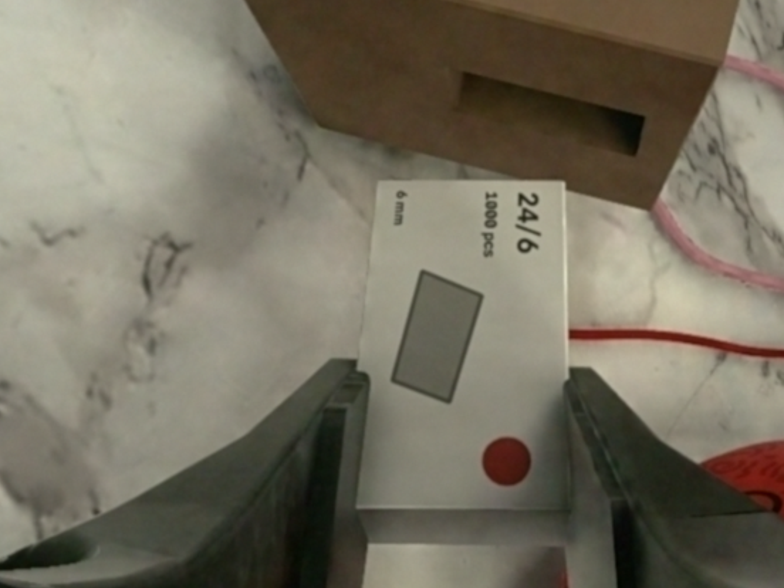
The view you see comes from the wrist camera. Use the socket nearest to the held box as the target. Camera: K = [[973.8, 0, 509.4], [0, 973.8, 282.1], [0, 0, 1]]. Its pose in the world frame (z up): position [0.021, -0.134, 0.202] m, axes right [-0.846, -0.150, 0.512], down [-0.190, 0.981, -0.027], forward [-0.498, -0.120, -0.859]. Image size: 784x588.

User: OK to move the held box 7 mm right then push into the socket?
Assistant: Not yet. Swing the held box's back end 11 degrees left and 23 degrees away from the camera, pivoting on its leading end. Roll it 2 degrees clockwise, as seen from its back end. Then make that move, and slide it straight in.
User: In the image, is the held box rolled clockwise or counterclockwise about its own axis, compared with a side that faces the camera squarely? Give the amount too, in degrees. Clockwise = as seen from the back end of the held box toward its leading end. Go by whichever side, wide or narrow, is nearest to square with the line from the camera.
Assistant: counterclockwise, 4 degrees
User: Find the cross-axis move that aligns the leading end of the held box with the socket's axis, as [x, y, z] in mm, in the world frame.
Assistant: [-7.1, 0.9, 2.4]
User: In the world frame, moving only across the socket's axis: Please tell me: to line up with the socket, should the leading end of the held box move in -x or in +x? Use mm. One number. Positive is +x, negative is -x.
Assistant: -7
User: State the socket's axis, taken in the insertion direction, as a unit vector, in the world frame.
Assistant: [-0.13, -0.99, 0.00]
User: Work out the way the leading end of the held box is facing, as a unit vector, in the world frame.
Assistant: [-0.12, -0.90, -0.43]
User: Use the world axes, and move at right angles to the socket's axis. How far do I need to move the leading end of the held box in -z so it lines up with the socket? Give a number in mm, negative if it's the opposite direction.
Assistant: -2
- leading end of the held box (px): (472, 208)
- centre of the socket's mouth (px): (544, 114)
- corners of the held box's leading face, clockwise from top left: (376, 178), (564, 179), (561, 236), (387, 234)
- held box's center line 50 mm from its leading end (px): (460, 495)
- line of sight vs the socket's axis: 69 degrees
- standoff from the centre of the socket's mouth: 20 mm
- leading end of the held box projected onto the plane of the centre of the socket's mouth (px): (503, 99)
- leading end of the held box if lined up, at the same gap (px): (514, 221)
